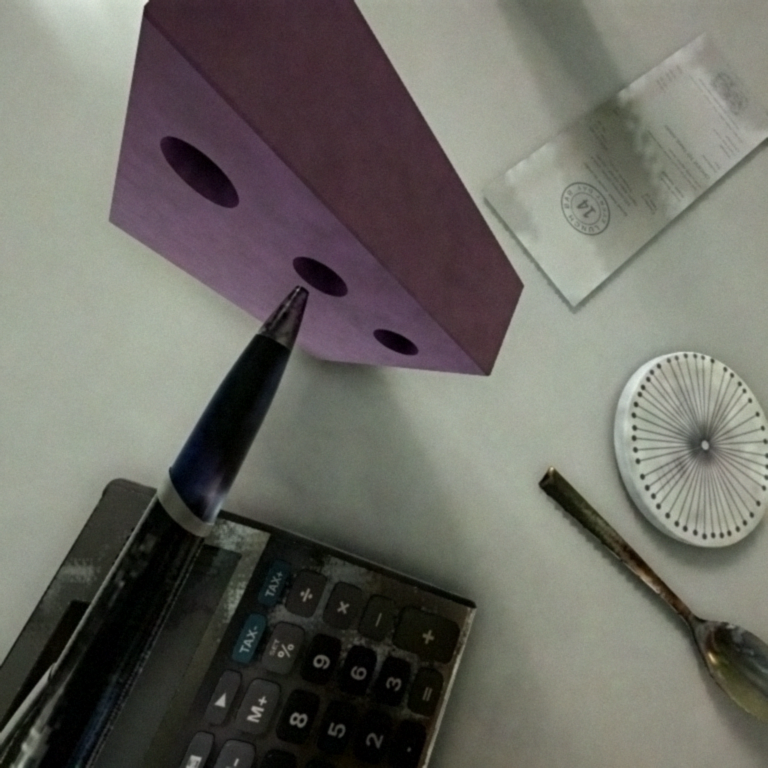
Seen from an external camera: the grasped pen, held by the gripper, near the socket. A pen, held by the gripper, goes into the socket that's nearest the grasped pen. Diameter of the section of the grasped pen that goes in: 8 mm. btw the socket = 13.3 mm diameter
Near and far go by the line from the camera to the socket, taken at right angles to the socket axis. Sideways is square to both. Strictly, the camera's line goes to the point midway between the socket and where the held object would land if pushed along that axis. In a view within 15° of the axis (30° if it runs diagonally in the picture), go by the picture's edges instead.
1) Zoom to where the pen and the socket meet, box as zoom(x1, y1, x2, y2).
zoom(210, 230, 400, 420)
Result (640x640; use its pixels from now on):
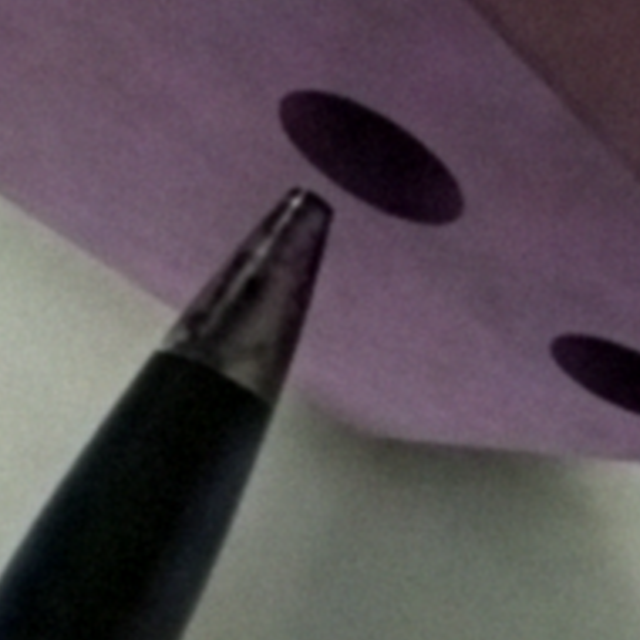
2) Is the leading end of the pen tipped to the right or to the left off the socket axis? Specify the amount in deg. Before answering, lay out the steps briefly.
Leading end at [312, 202]
20 mm back along its center line: [173, 460]
If it were straight, that would be at [167, 458]
The difference has a component of 6.1 px to the right
At about 16.58 px/mm, that's 6.1 / 16.58 = 0.4 mm
Its back end leans asin(0.4 / 20) = 1° that way, so its leading end points to the left
Answer: Left, 1°
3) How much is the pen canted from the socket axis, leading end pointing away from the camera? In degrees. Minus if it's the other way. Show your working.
If it were straight, the pen would be seen about 69° from end-on
It's seen about 68° from end-on
Its back end leans 69 - 68 = 1° nearer to the camera, so its leading end points further from the camera
Answer: 1
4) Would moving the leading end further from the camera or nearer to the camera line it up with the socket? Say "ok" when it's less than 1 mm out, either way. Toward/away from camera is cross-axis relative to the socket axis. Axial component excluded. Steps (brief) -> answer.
Leading end at [312, 202], socket at [371, 162]
Gap along the axis ≈ 2.9 mm
Pushed straight in, it lands at [331, 166]
Its miss has a component of 25.4 px further from the camera
Scale that way ≈ 5.96 px/mm
Offset = 25.4 / 5.96 = 4.3 mm
Answer: Nearer
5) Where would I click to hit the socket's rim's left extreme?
[278, 103]
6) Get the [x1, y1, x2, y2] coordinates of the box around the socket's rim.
[278, 89, 463, 224]
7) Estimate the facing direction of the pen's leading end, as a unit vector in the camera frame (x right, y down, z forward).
[0.39, -0.89, 0.24]
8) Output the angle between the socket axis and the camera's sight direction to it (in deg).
66°
